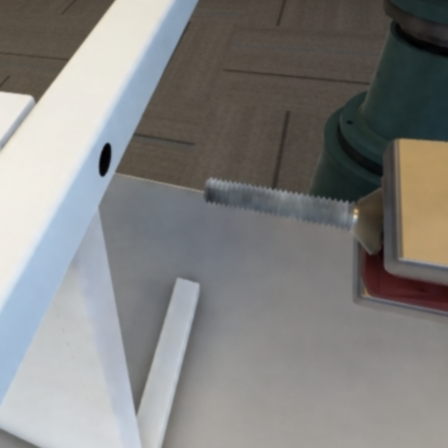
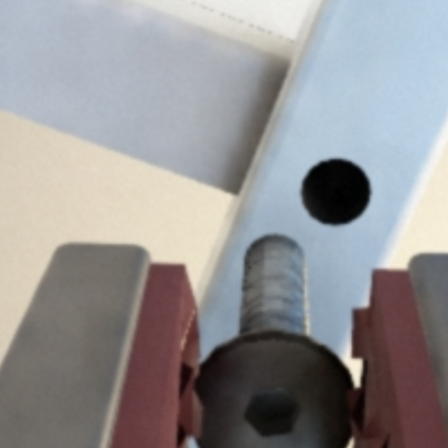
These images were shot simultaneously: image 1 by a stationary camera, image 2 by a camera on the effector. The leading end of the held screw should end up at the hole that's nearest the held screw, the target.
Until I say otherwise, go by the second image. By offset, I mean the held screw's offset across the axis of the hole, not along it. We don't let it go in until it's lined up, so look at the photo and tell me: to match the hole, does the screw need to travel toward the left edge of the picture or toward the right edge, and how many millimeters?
Toward the right edge, 5.2 mm
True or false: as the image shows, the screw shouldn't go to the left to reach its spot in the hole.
True
